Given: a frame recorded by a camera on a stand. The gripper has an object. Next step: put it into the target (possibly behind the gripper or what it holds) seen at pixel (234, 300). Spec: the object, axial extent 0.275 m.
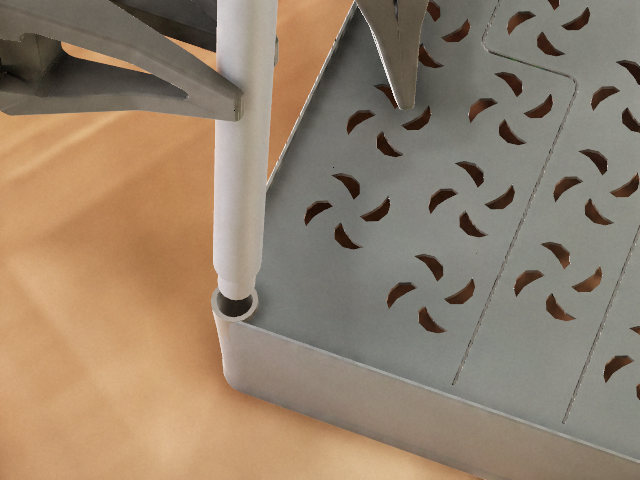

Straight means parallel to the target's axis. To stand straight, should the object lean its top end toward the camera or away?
away
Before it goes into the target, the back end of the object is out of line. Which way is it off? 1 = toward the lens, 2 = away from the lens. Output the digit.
1
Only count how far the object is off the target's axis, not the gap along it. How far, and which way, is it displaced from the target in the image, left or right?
1.9 mm right
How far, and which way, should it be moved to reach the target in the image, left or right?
1.9 mm left
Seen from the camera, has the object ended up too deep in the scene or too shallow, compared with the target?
Too shallow
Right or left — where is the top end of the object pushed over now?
It is pushed over to the right.
